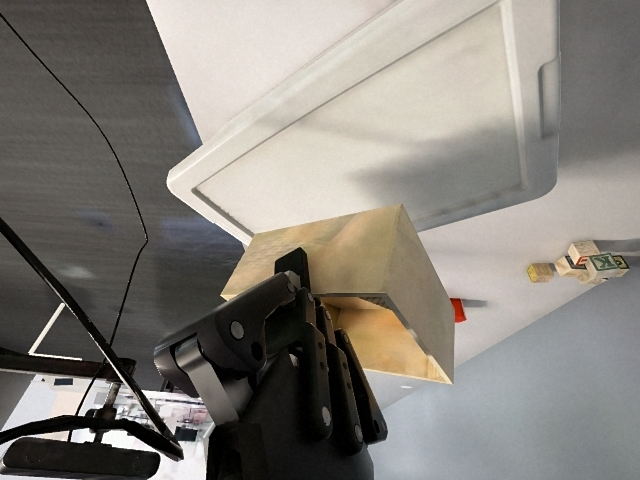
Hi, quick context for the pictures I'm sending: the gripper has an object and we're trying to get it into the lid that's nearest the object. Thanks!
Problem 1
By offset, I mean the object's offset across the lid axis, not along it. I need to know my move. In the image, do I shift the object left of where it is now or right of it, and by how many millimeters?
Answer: Left of it, 8 mm
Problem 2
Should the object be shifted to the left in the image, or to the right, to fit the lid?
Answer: It should be shifted to the left.
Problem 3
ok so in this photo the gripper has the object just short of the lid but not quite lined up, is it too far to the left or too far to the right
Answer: too far to the right
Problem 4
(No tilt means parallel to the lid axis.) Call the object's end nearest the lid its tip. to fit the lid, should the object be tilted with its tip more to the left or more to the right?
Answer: left
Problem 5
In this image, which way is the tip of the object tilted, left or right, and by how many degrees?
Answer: Right, 13 degrees
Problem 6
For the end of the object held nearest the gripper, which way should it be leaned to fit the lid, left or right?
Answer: right
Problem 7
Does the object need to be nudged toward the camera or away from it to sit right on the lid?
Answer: Toward it
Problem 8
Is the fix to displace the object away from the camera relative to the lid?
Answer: No
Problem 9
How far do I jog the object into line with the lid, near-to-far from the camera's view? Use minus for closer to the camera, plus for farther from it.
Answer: -24 mm
